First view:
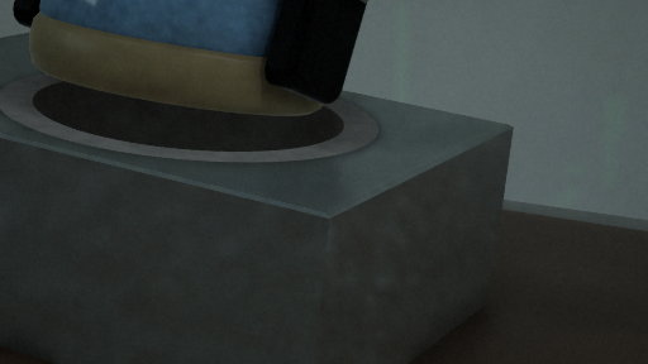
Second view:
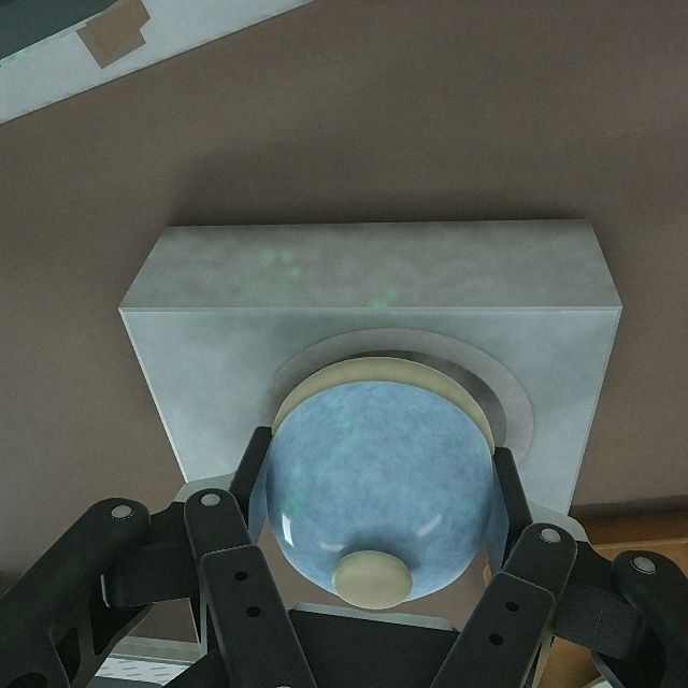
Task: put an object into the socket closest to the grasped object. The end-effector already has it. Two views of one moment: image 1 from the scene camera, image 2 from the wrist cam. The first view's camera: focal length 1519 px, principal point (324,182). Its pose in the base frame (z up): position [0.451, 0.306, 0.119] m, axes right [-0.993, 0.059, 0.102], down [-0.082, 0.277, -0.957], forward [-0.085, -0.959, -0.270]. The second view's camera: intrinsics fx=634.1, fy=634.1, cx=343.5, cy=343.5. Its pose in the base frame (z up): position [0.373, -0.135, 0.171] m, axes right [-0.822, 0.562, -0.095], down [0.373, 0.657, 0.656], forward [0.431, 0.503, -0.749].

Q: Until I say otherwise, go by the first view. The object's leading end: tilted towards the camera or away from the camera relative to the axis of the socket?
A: Towards

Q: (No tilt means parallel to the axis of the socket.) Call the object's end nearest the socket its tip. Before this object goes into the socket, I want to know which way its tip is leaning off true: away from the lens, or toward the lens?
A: Toward the lens

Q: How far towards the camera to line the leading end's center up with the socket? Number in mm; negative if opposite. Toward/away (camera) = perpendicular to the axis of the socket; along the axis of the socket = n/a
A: 2.3

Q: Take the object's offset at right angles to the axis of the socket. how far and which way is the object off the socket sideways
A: 3.0 mm left

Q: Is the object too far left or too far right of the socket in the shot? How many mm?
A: Left, 3.0 mm

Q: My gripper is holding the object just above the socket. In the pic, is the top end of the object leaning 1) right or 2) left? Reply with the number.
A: 1

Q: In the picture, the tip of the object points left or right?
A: left
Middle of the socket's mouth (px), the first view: (190,109)
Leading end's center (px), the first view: (177,88)
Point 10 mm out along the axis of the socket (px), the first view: (193,64)
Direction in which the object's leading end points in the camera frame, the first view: [-0.17, 0.97, 0.16]
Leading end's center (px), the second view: (381,440)
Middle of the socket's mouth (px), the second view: (394,431)
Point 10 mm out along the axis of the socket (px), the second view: (393,457)
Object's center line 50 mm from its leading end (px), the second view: (371,585)
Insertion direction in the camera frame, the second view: [0.10, -0.66, 0.75]
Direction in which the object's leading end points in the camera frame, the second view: [0.10, -0.55, 0.83]
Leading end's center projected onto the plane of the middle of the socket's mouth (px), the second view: (382,430)
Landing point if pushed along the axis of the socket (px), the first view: (176,106)
